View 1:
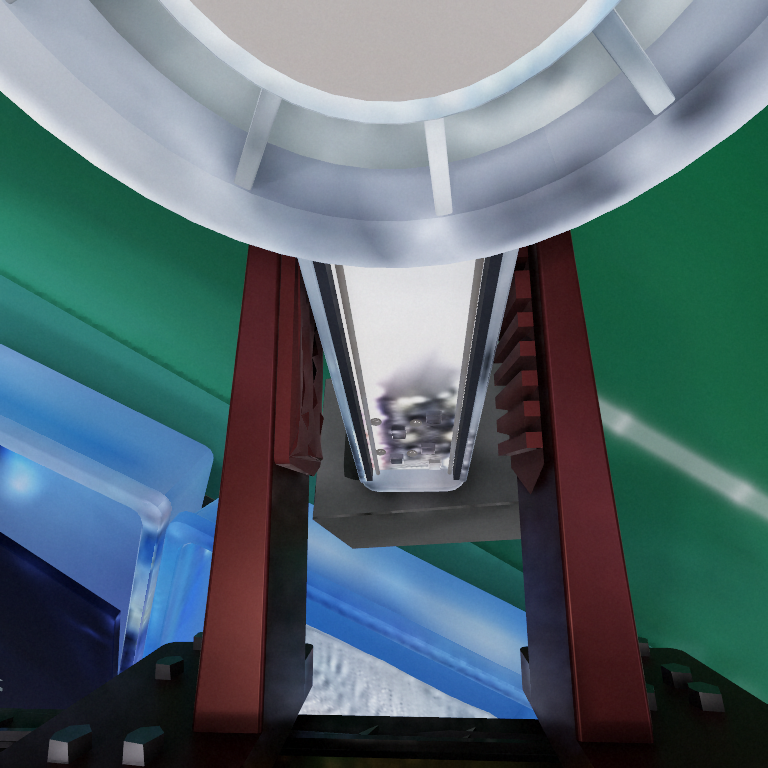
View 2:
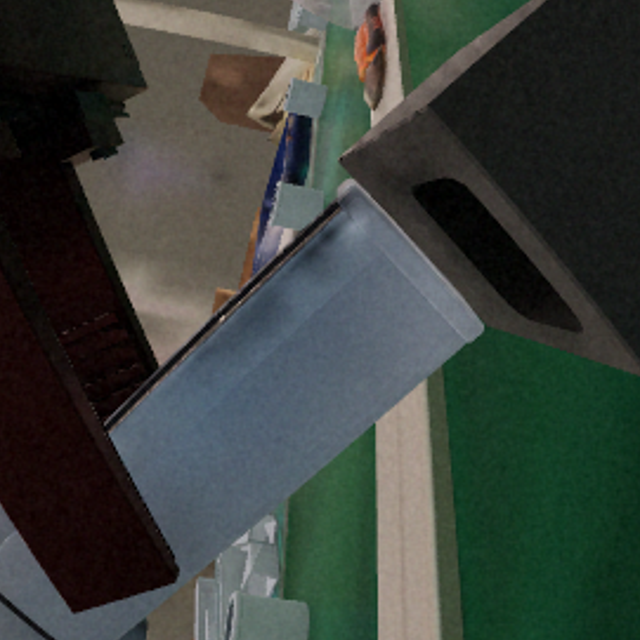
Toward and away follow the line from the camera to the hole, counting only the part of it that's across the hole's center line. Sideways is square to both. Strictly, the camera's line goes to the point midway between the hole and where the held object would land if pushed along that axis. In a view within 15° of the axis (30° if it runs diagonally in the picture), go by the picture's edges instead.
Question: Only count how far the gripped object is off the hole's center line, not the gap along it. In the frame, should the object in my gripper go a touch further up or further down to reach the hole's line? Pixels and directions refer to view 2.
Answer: down
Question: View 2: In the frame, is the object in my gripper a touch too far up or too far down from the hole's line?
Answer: up
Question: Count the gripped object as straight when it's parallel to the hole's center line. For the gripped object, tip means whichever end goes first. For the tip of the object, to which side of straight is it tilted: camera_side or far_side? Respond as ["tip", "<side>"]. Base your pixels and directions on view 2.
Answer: ["tip", "camera_side"]
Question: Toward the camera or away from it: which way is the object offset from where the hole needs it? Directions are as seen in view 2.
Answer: Away
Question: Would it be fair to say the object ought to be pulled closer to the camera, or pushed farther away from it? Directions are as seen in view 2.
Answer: pulled
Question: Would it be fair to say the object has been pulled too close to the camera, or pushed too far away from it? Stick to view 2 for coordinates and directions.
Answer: pushed
